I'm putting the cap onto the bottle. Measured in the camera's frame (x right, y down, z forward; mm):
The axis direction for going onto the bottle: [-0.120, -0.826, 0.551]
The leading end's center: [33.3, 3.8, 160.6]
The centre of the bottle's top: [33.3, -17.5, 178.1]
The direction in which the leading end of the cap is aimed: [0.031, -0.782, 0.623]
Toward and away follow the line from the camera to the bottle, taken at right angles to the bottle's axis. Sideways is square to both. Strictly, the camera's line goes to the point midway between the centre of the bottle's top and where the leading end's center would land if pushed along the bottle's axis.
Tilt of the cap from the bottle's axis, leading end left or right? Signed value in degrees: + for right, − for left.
7

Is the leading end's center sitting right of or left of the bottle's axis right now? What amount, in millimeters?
left, 2.3 mm

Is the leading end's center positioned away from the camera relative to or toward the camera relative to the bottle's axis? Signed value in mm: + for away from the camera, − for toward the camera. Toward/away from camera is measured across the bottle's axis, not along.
-3.6

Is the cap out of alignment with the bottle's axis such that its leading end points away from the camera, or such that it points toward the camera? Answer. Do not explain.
away
